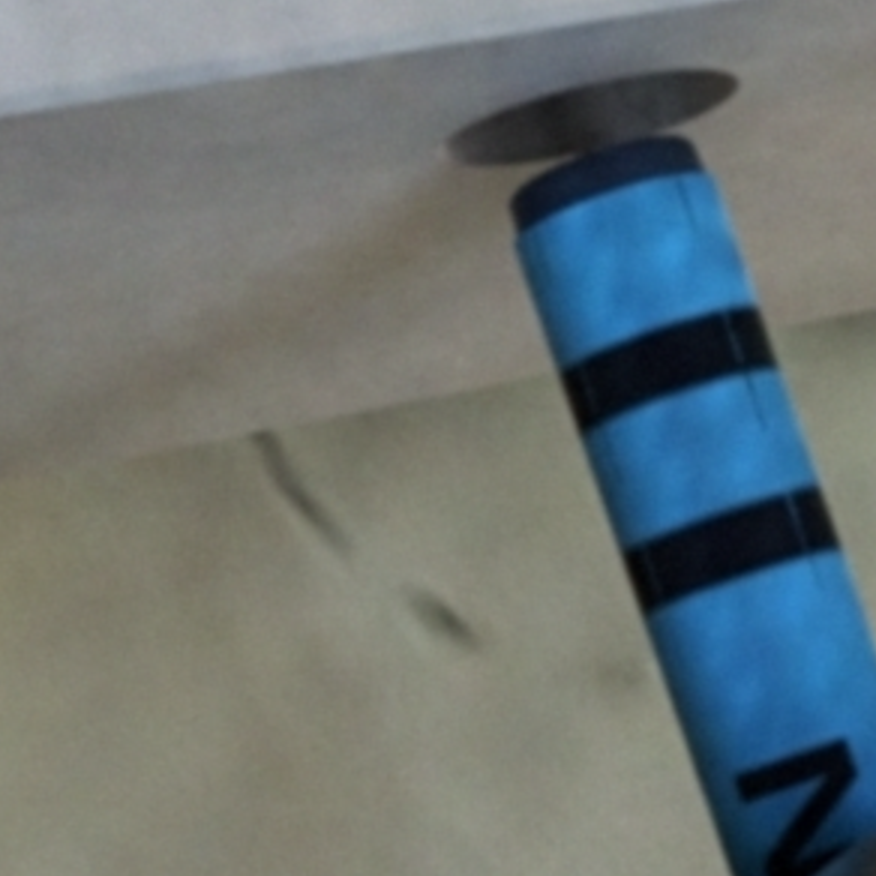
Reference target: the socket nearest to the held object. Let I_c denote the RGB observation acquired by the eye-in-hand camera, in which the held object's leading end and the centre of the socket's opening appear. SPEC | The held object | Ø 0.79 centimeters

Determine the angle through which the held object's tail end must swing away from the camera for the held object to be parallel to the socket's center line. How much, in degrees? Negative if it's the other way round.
0
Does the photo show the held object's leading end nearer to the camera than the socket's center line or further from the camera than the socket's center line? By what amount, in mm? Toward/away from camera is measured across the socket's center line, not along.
1 mm nearer
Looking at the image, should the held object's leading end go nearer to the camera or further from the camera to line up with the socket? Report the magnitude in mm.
1 mm further
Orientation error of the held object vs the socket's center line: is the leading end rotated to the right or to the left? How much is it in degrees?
5 degrees left
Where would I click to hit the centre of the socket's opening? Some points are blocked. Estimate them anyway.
(589, 119)
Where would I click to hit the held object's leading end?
(598, 166)
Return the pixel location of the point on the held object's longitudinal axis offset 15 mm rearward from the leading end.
(730, 547)
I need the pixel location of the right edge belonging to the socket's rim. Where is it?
(740, 82)
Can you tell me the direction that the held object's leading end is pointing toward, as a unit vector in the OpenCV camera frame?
[-0.33, -0.94, 0.01]
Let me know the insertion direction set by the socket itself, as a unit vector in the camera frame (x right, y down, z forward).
[-0.24, -0.97, 0.01]
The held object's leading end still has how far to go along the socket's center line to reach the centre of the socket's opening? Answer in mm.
2 mm
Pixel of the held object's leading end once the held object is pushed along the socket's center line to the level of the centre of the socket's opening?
(585, 117)
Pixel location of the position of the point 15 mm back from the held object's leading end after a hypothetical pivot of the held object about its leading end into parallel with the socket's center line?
(696, 557)
